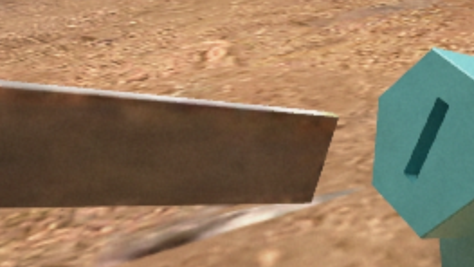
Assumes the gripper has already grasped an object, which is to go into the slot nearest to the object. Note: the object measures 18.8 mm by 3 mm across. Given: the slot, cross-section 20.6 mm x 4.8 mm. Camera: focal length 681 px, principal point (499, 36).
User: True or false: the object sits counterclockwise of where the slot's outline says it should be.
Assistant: True.
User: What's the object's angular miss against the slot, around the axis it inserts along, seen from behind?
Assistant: 7 degrees counterclockwise
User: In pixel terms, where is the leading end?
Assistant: (322, 158)
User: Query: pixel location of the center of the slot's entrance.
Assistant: (426, 140)
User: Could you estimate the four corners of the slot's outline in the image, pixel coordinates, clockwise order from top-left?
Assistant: (437, 96), (449, 105), (414, 184), (403, 173)
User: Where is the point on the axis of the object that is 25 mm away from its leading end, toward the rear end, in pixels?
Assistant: (200, 153)
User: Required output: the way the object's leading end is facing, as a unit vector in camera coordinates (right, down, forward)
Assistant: [0.67, 0.16, 0.72]
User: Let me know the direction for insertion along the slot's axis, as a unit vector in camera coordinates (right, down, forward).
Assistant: [0.66, 0.18, 0.73]
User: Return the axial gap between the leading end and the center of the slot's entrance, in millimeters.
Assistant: 26.8
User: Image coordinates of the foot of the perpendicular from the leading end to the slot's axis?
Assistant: (327, 131)
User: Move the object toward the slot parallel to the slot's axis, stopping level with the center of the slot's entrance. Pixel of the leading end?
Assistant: (421, 163)
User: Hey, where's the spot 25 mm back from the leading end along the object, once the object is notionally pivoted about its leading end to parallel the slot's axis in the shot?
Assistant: (200, 151)
